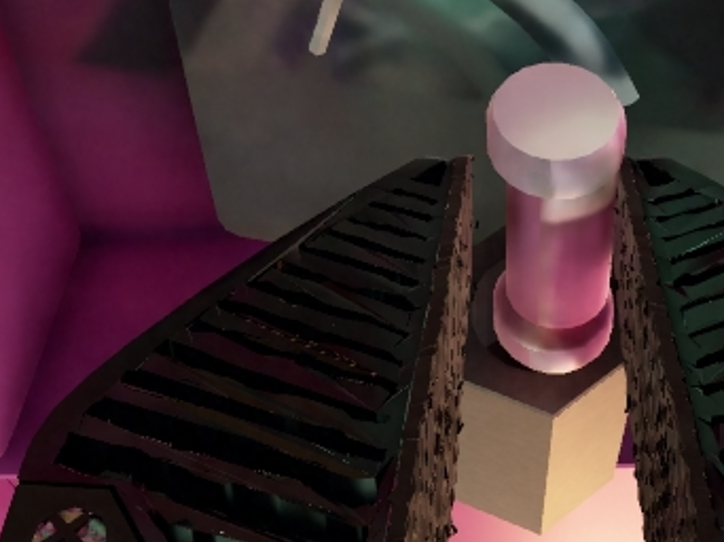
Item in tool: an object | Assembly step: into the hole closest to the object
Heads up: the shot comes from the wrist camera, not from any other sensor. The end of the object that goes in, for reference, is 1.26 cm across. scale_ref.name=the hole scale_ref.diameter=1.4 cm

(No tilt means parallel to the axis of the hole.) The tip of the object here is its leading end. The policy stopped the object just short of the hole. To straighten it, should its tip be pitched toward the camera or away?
Its tip should be pitched away from the camera.
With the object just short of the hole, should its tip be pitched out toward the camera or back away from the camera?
Back away from the camera
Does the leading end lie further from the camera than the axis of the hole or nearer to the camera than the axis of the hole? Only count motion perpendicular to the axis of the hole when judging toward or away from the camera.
Nearer
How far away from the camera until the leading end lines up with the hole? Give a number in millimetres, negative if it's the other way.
2.2
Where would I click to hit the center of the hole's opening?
(535, 310)
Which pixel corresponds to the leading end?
(552, 325)
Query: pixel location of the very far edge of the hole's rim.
(540, 252)
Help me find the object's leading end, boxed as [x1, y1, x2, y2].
[493, 276, 611, 378]
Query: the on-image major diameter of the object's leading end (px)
119 px
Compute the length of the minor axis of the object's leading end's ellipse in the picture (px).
101 px
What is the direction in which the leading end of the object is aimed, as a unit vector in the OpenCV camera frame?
[0.00, 0.65, 0.76]
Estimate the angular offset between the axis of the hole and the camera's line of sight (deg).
25°
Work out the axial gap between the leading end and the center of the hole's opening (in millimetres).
1.3 mm
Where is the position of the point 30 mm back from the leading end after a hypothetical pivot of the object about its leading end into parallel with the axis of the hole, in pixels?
(565, 183)
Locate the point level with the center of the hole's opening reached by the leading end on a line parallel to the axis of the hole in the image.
(551, 330)
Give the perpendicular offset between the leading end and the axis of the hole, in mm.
2.9 mm
